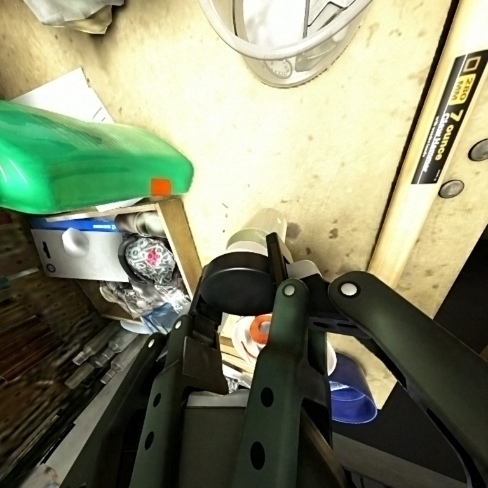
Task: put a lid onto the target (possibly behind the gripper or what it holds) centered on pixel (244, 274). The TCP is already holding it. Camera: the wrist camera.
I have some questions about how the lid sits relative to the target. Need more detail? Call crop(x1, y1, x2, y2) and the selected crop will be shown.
crop(180, 210, 320, 350)
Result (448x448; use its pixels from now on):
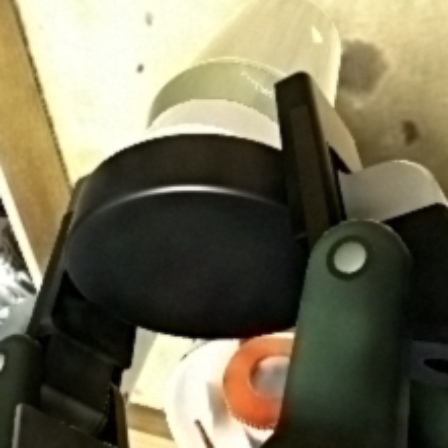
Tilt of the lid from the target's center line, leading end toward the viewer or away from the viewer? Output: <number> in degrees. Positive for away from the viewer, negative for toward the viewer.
-10
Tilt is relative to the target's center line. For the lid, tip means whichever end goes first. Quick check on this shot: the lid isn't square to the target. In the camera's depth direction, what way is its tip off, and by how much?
Toward the camera, 10°
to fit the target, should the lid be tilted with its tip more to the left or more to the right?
right
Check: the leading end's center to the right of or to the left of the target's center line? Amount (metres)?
0.0018 m right
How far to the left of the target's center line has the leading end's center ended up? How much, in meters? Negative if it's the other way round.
-0.0018
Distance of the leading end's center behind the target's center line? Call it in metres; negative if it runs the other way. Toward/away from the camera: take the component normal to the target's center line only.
-0.0042
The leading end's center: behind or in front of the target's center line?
in front
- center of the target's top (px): (205, 207)
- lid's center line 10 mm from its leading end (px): (204, 271)
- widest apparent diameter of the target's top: 190 px
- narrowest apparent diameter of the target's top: 145 px
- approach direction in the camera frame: [0.29, -0.43, 0.86]
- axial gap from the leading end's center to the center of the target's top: 0.0093 m
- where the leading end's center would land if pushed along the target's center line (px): (219, 197)
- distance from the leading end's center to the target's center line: 0.0046 m
